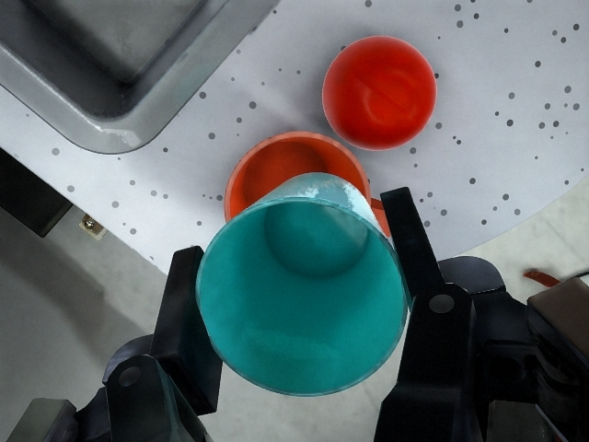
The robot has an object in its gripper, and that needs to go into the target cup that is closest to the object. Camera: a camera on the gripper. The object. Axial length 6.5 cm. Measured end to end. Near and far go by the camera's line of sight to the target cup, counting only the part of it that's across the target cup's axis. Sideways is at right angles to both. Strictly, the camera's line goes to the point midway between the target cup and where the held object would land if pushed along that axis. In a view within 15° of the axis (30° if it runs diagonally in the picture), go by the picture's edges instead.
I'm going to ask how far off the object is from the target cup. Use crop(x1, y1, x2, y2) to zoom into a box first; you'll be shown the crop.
crop(180, 50, 470, 340)
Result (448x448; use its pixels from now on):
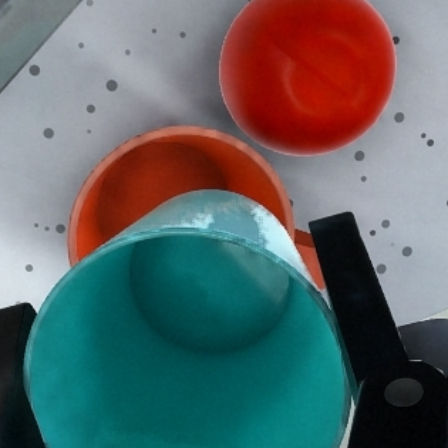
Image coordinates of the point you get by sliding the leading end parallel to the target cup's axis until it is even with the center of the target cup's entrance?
(185, 231)
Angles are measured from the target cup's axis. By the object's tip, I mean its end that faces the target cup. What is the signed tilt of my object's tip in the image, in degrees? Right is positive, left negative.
11°
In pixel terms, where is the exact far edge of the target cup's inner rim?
(233, 327)
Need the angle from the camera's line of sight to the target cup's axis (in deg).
17°
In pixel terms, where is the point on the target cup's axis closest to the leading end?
(208, 285)
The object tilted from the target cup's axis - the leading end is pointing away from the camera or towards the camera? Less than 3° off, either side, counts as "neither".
away
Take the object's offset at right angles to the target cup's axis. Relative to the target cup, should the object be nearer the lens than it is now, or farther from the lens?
Farther
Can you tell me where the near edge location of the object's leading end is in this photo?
(169, 197)
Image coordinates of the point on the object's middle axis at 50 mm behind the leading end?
(194, 352)
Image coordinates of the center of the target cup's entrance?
(183, 241)
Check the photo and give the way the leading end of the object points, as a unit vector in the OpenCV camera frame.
[0.09, -0.25, 0.96]
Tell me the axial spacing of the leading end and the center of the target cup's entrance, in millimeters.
37.5 mm
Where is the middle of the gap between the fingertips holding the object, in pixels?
(186, 300)
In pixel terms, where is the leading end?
(211, 273)
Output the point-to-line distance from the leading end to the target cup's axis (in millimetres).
2.7 mm
